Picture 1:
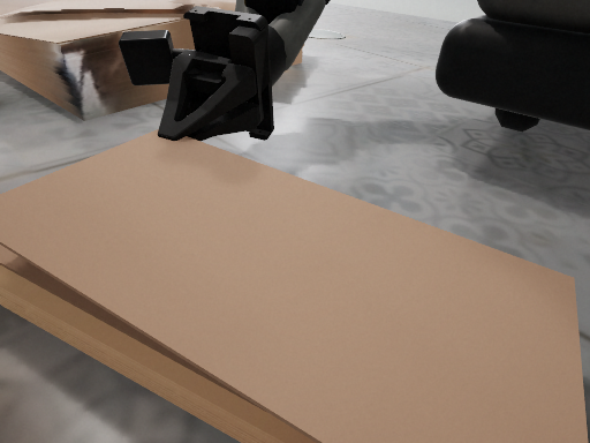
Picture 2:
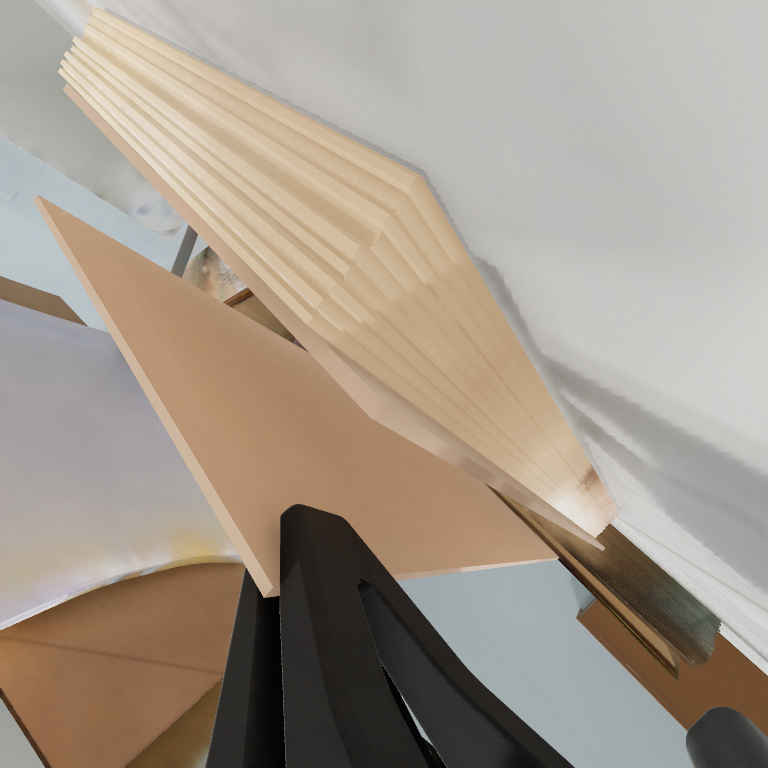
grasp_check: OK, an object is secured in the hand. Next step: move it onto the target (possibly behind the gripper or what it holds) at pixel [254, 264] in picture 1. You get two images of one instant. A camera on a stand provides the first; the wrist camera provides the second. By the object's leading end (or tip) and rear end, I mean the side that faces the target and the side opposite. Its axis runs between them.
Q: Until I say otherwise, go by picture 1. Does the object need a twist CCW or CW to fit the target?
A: It needs a 2.4° twist CCW.
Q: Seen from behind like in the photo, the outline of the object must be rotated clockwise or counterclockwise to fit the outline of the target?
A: counterclockwise
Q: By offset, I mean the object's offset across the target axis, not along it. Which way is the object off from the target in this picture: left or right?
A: right
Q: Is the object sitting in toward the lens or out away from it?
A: in
